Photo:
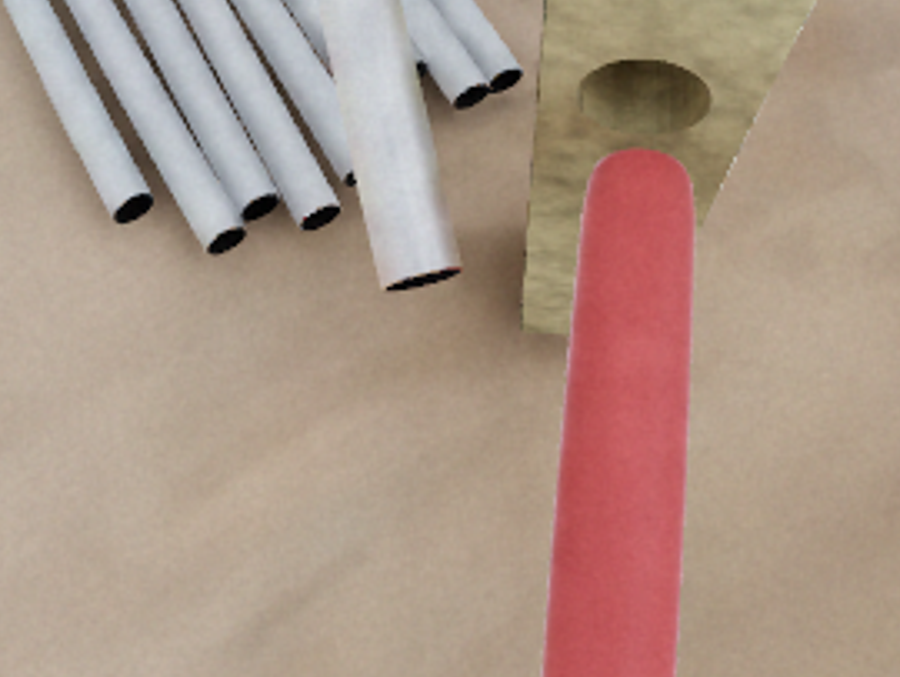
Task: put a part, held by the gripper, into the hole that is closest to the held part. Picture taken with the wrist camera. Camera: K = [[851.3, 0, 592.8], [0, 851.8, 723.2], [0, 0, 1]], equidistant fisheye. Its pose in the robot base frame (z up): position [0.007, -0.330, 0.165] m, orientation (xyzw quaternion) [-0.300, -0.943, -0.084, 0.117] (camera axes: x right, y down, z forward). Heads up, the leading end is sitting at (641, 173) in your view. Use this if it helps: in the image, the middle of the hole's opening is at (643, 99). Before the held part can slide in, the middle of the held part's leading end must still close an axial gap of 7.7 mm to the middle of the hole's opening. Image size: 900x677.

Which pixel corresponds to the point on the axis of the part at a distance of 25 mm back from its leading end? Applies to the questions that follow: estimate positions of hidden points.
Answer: (629, 354)
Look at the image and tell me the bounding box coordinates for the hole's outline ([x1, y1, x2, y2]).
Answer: [575, 58, 711, 135]
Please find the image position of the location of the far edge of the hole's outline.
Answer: (642, 135)
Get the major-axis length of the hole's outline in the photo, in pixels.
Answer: 136 px
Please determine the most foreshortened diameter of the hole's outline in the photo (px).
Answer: 76 px
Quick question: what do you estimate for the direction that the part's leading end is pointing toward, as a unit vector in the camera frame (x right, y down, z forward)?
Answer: [0.07, -1.00, -0.01]
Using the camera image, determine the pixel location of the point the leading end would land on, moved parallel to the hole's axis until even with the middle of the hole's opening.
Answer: (643, 124)
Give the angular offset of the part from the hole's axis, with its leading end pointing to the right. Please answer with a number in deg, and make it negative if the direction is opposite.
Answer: 1
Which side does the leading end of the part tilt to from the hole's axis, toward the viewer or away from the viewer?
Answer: Away
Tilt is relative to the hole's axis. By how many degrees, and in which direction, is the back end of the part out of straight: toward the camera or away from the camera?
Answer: 4°, toward the camera
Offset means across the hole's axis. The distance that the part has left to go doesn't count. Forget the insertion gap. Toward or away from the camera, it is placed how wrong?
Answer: Too far away from the camera
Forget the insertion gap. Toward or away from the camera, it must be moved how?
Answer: Toward the camera
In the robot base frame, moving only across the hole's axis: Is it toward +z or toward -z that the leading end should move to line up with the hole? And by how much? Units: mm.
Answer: +z, 5 mm
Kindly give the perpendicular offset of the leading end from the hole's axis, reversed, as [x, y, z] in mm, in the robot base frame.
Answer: [1.4, -1.0, 5.2]
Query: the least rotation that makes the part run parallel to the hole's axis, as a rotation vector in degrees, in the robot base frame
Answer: [-3, 2, 2]
